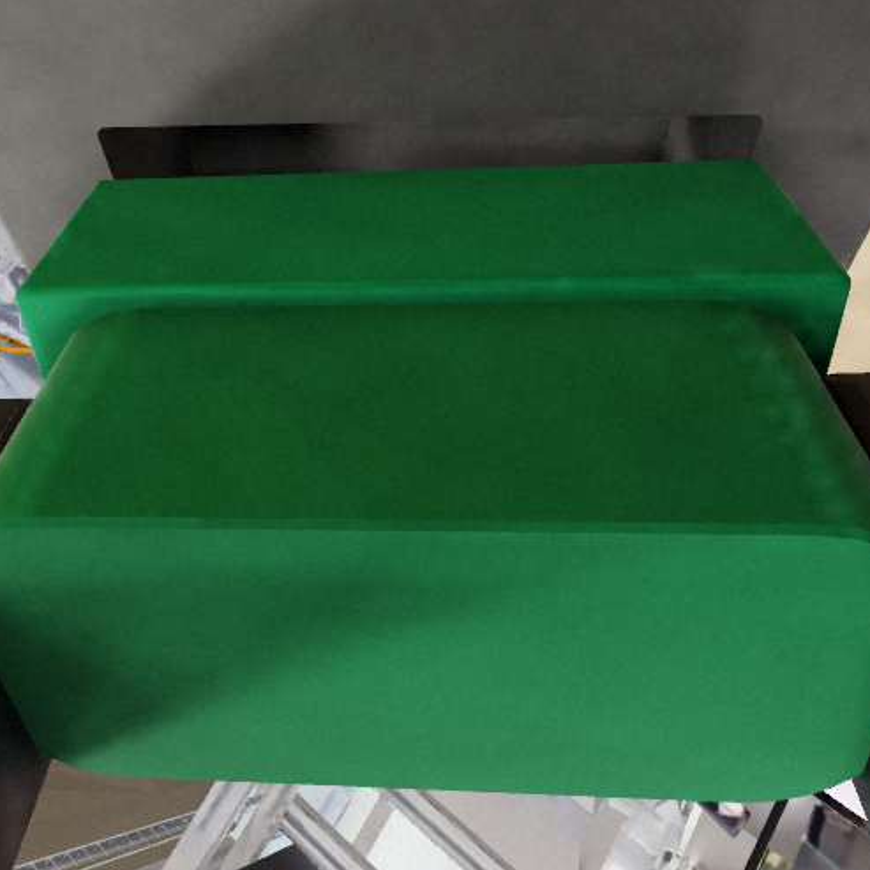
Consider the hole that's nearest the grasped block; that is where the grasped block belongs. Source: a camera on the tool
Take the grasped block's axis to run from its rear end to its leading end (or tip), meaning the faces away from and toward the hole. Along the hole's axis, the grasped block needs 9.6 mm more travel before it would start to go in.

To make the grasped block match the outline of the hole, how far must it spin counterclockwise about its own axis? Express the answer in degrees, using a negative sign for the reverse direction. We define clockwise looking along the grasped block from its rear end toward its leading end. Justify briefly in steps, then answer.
Across its leading end, its midline runs from (126, 308) to (737, 298)
Matched to the hole, that would run from (125, 302) to (736, 304)
So it's rolled about 1° counterclockwise
Answer: -1
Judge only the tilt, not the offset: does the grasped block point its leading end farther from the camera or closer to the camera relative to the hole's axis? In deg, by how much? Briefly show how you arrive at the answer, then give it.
If it were straight, the grasped block would be seen about 51° from end-on
It's seen about 36° from end-on
Its rear end leans 51 - 36 = 15° closer to the camera, so its leading end points farther from the camera
Answer: Farther, 15 deg
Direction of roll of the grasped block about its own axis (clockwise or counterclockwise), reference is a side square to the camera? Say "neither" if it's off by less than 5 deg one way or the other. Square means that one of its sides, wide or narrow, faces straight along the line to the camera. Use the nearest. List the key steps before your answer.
Across its leading end, its midline runs from (126, 308) to (737, 298)
Square to the camera, that would run from (124, 297) to (735, 310)
So it's rolled about 3° counterclockwise
Answer: neither
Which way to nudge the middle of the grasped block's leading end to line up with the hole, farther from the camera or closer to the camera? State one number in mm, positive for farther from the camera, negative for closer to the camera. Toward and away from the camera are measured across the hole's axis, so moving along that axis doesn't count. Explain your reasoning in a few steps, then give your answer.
Leading end at (421, 303), hole at (421, 239)
Gap along the axis ≈ 9.6 mm
Pushed straight in, it lands at (421, 237)
Its miss has a component of 2.4 px closer to the camera
Scale that way ≈ 6.17 px/mm
Offset = 2.4 / 6.17 = 0.4 mm
Answer: 0.4
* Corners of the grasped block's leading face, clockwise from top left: (93, 179), (764, 158), (715, 415), (155, 416)
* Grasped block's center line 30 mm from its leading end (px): (417, 548)
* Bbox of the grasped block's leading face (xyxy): [93, 158, 764, 416]
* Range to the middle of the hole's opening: 9.3 cm
